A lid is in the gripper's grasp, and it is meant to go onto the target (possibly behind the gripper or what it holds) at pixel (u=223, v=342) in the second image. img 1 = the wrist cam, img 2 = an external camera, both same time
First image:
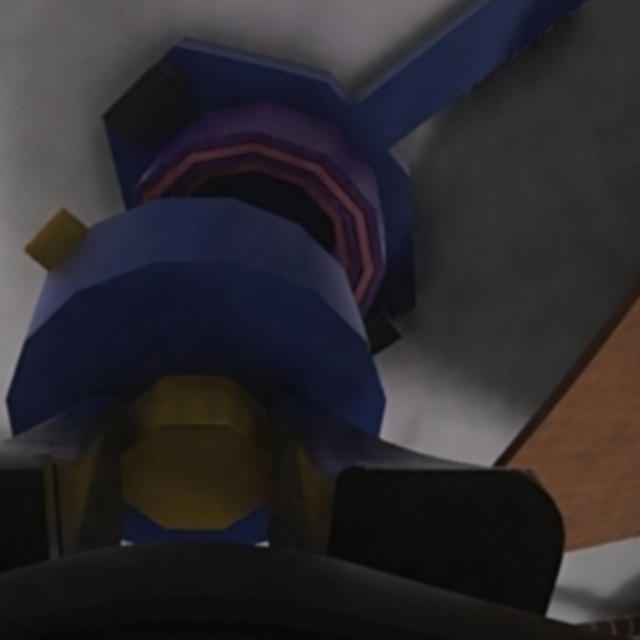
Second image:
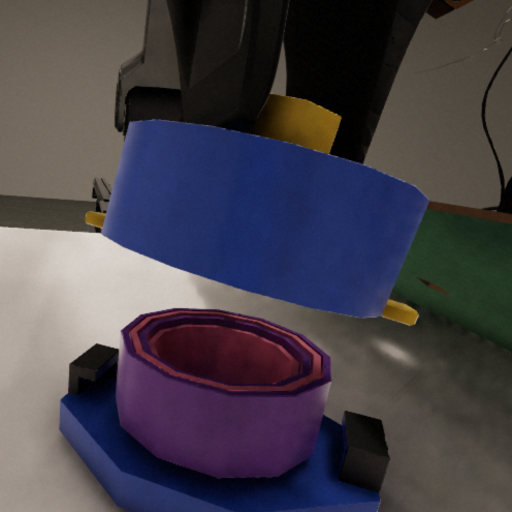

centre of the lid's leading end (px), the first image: (196, 349)
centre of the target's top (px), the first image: (250, 258)
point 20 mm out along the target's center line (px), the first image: (237, 302)
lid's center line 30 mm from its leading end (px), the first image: (195, 443)
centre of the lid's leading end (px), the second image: (232, 267)
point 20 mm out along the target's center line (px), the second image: (233, 279)
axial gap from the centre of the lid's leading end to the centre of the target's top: 0.0262 m
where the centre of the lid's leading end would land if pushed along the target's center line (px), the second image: (218, 358)
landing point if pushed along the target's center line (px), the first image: (218, 288)
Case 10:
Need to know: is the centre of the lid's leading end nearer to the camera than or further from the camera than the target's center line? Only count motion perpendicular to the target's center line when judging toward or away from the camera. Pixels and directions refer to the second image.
nearer
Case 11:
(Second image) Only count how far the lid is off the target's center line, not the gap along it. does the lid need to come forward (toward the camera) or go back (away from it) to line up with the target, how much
back, 11.9 mm
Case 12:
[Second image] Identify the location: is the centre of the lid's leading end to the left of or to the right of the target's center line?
left
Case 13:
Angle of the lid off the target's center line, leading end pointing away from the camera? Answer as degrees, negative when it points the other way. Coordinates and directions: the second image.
-7
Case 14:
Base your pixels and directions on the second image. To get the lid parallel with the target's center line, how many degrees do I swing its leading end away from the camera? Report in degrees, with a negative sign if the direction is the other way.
7
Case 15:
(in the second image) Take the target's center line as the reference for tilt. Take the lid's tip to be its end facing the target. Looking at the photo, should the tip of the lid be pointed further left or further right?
It should be pointed further right.
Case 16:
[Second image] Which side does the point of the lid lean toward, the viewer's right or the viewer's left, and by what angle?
The viewer's left, 9°
